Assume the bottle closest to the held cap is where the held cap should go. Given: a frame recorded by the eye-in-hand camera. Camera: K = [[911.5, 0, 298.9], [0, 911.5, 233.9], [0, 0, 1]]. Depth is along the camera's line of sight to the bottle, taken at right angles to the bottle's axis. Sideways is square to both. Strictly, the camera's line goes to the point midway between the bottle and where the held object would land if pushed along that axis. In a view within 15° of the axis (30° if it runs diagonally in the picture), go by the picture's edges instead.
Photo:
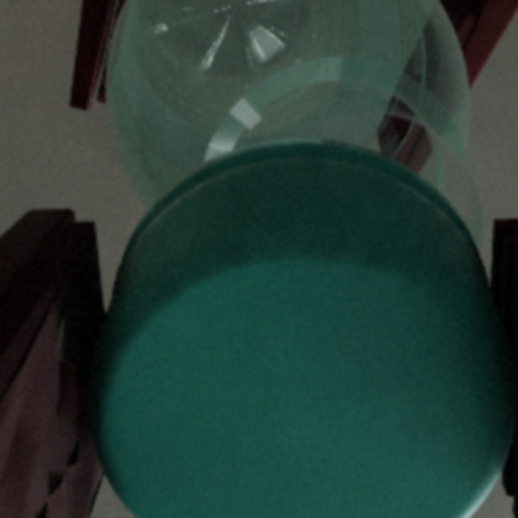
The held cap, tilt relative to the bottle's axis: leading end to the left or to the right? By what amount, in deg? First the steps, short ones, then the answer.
Leading end at [301, 312]
10 mm back along its center line: [302, 376]
If it were straight, that would be at [317, 367]
The difference has a component of 17.5 px to the left
At about 12.48 px/mm, that's 17.5 / 12.48 = 1.4 mm
Its rear end leans asin(1.4 / 10) = 8° that way, so its leading end points to the right
Answer: right, 8°
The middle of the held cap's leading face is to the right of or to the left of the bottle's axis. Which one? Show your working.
Leading end at [301, 312], bottle at [336, 194]
Gap along the axis ≈ 32.2 mm
Pushed straight on, it lands at [267, 198]
Its miss has a component of 65.9 px to the left
Scale that way ≈ 8.11 px/mm
Offset = 65.9 / 8.11 = 8.1 mm
Answer: left
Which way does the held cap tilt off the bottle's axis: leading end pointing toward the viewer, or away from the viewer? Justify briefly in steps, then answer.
Leading end at [301, 312]
10 mm back along its center line: [302, 376]
If it were straight, that would be at [317, 367]
The difference has a component of 3.1 px away from the viewer
At about 10.9 px/mm, that's 3.1 / 10.9 = 0.3 mm
Its rear end leans asin(0.3 / 10) = 2° that way, so its leading end points toward the viewer
Answer: toward
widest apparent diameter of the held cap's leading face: 370 px
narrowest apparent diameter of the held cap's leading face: 319 px
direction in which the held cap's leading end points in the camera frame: [-0.01, -0.43, 0.90]
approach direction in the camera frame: [-0.13, -0.36, 0.93]
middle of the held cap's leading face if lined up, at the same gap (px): [395, 305]
